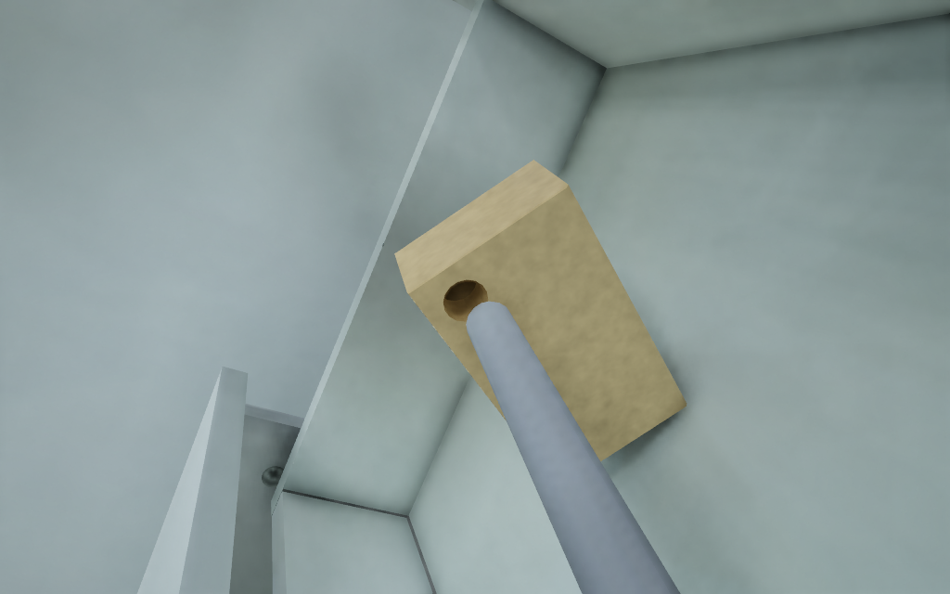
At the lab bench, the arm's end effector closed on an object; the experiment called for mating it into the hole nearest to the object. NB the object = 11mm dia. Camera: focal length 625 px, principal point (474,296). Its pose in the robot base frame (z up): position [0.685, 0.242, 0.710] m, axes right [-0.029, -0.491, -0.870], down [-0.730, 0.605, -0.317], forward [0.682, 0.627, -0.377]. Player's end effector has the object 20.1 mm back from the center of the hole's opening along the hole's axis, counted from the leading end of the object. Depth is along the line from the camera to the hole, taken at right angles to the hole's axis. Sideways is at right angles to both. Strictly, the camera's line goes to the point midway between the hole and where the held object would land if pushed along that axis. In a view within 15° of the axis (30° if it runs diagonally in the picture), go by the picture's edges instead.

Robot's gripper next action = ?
Shift the object 3 mm left and 4 mm away from the camera. Then slide it straight in.
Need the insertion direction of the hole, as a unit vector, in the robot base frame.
[0.91, 0.41, 0.00]
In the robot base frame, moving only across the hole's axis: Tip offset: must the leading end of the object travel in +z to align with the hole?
no
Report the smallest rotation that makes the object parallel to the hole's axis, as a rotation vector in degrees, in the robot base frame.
[0, -1, 0]
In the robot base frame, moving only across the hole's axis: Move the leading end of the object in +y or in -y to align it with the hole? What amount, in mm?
4 mm +y
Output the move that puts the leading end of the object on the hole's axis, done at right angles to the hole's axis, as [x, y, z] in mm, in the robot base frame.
[-1.8, 4.0, -1.3]
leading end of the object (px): (487,319)
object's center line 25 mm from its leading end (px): (515,373)
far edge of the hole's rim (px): (475,318)
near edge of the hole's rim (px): (456,282)
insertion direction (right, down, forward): [-0.23, -0.42, 0.88]
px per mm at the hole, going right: 3.7
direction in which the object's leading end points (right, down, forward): [-0.21, -0.41, 0.89]
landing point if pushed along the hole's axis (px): (468,285)
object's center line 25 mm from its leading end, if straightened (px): (517,374)
